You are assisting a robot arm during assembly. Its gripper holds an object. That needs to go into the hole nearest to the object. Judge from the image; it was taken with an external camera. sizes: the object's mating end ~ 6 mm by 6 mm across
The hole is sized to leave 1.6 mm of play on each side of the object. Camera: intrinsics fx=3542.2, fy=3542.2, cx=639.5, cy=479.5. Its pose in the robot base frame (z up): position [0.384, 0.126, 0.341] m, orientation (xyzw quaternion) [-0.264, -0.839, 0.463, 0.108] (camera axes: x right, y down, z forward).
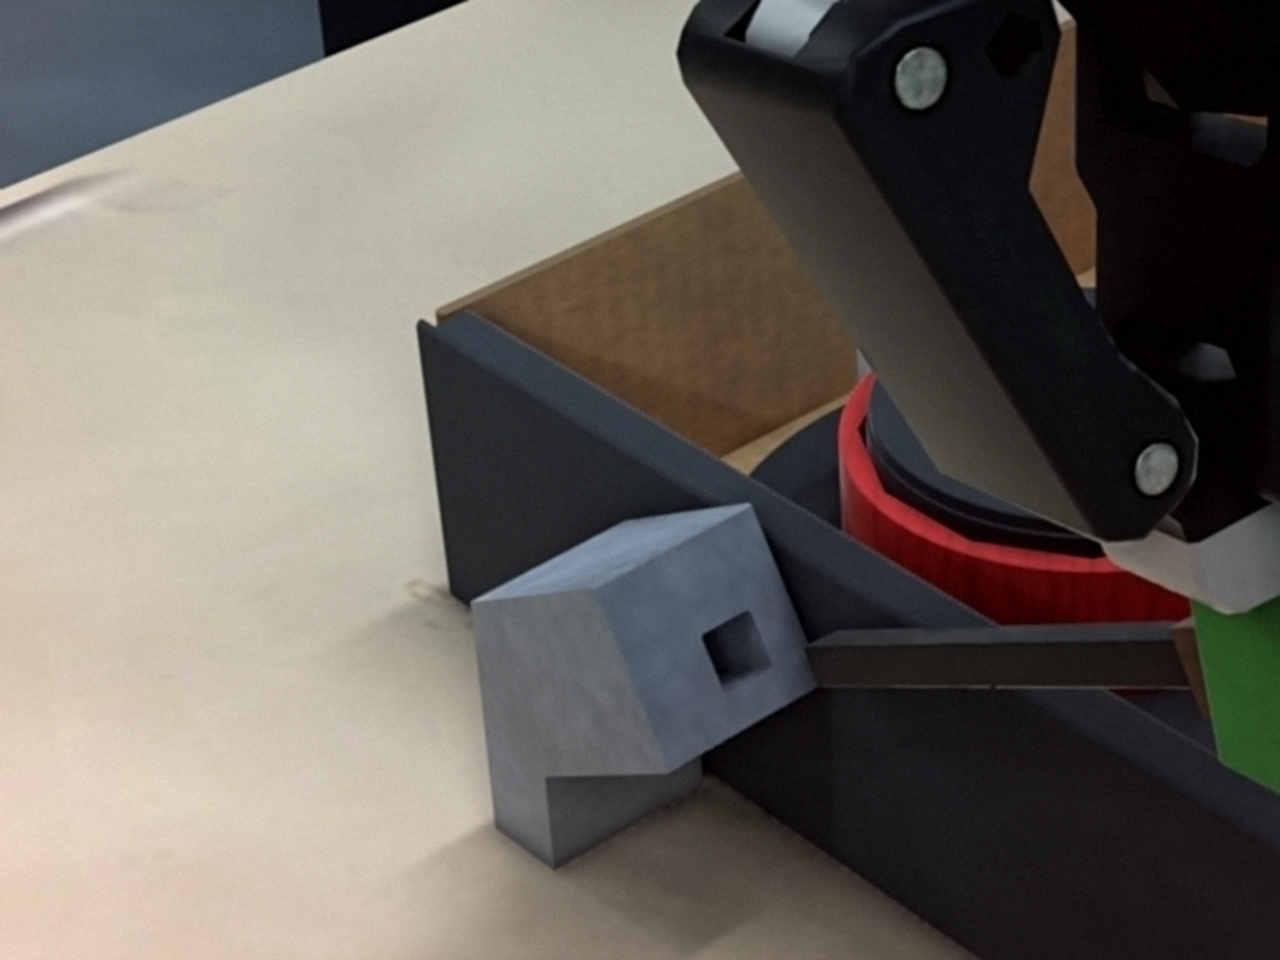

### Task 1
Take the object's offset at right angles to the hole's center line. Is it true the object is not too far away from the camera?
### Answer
No
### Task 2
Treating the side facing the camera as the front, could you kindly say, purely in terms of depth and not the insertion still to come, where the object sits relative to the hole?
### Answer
Behind it
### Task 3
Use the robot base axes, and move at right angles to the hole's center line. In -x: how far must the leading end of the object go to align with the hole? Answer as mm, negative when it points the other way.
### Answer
-1.4
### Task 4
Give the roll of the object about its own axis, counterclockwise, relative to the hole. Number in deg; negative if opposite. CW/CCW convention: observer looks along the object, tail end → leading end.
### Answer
-2
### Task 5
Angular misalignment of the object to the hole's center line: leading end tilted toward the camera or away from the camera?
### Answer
away
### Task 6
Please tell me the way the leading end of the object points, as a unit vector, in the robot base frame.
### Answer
[-0.05, -0.85, -0.52]
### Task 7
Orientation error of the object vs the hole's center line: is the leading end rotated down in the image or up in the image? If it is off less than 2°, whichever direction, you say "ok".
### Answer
ok
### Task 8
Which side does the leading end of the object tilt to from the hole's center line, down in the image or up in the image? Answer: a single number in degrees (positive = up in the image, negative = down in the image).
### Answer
1
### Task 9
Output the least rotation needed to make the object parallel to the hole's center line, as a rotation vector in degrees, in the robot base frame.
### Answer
[-1, -4, 7]
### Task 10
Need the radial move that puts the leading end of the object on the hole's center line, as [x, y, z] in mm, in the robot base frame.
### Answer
[1.4, -1.1, 2.1]
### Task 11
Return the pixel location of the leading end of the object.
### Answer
(810, 658)
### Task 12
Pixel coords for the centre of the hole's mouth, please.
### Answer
(737, 651)
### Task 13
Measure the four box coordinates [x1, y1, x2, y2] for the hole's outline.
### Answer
[700, 608, 773, 694]
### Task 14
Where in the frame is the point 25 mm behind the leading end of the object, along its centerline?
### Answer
(892, 657)
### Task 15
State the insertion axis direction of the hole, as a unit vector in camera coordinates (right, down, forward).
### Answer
[-0.52, 0.08, 0.85]
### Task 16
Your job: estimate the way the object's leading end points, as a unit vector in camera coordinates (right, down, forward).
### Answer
[-0.39, 0.05, 0.92]
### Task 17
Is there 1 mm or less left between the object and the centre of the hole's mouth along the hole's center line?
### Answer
no
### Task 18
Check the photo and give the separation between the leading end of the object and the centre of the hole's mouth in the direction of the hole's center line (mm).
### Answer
15.3
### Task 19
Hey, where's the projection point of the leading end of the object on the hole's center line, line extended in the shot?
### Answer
(797, 646)
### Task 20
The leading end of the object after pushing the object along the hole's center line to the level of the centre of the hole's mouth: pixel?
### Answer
(749, 663)
